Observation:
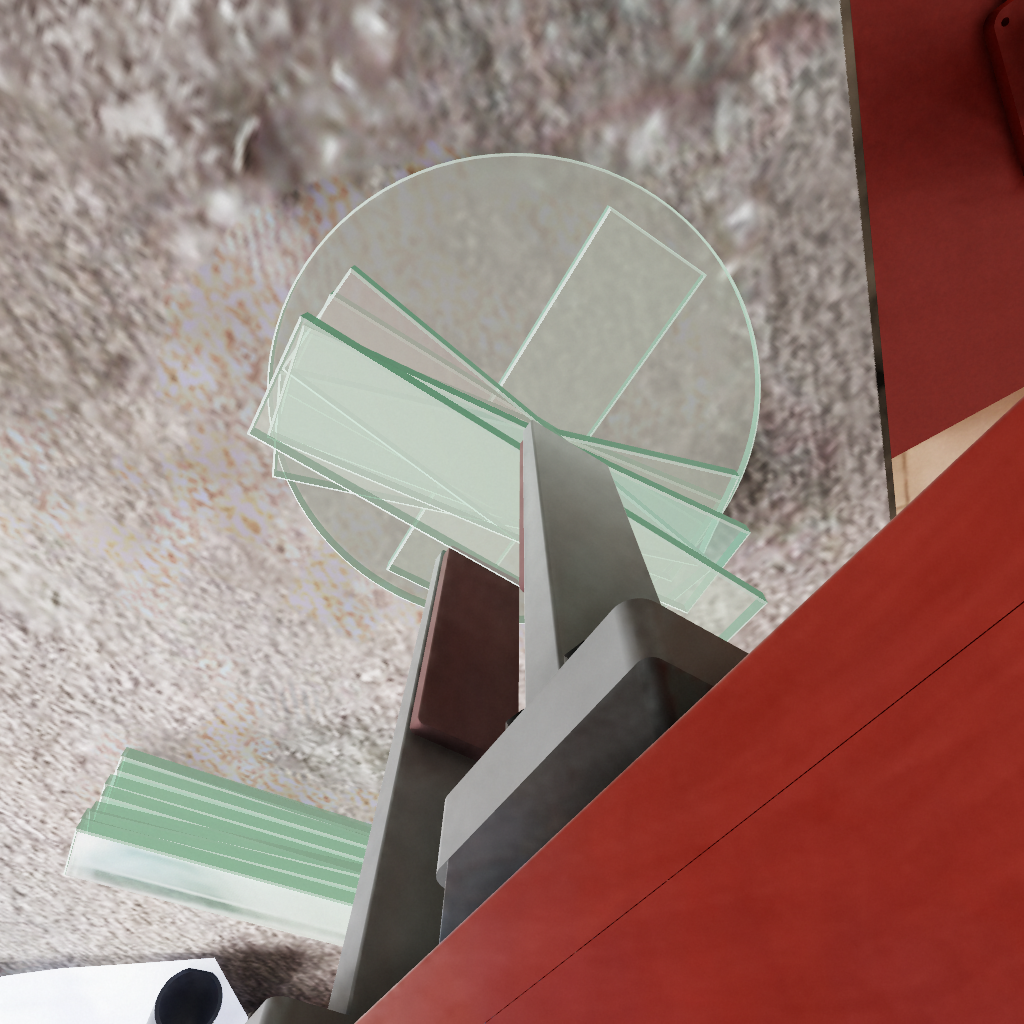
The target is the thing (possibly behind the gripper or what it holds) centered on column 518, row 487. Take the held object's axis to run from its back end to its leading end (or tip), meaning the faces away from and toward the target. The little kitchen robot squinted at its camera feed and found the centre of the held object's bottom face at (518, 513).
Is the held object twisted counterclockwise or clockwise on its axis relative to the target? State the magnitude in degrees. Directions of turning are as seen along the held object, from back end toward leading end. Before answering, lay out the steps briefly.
Across its leading end, its midline runs from (280, 372) to (721, 633)
Matched to the target, that would run from (270, 397) to (737, 615)
So it's rolled about 6° clockwise
So: Clockwise, 6 degrees
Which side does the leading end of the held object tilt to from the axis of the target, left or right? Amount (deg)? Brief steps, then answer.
Leading end at (518, 513)
10 mm back along its center line: (516, 534)
If it were straight, that would be at (519, 535)
The difference has a component of 2.9 px left
At about 4.58 px/mm, that's 2.9 / 4.58 = 0.6 mm
Its back end leans asin(0.6 / 10) = 3° that way, so its leading end points right
So: Right, 3 degrees
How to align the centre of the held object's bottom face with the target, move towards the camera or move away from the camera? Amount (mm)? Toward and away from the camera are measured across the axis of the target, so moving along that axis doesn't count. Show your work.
Leading end at (518, 513), target at (518, 487)
Gap along the axis ≈ 13.0 mm
Pushed straight on, it lands at (518, 488)
Its miss has a component of 0.4 px away from the camera
Scale that way ≈ 3.57 px/mm
Offset = 0.4 / 3.57 = 0.1 mm
So: Towards, 0.1 mm
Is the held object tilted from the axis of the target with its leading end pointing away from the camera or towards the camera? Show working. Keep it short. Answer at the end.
If it were straight, the held object would be seen about 29° from end-on
It's seen about 27° from end-on
Its back end leans 29 - 27 = 2° towards the camera, so its leading end points away from the camera
So: Away
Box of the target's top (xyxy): [264, 323, 753, 615]
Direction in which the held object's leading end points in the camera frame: [0.06, -0.45, 0.89]
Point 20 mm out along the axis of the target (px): (519, 527)
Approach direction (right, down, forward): [0.00, -0.48, 0.88]
